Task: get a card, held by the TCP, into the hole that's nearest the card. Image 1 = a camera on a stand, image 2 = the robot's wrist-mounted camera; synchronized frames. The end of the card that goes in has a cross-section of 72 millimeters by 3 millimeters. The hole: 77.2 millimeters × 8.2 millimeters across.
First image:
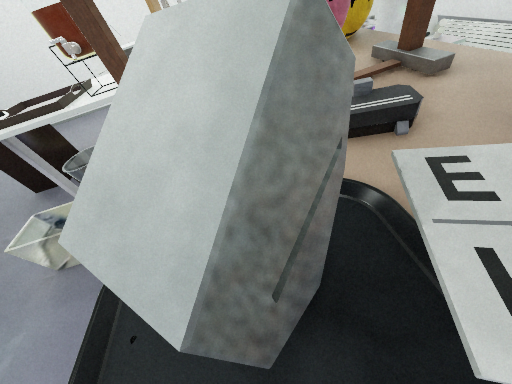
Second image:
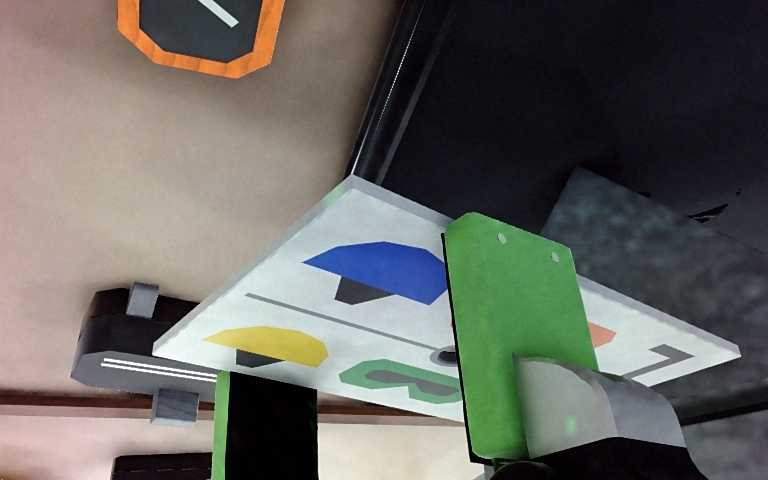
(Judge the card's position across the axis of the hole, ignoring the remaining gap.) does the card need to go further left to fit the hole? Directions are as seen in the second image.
no
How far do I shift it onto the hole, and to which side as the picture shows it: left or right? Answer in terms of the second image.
1 mm to the right
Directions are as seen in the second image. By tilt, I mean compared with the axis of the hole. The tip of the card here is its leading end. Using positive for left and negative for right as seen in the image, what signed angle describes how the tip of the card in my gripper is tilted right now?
-18°
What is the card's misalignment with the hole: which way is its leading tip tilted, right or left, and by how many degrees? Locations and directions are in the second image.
Right, 18 degrees
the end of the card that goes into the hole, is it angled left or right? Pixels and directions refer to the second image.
right
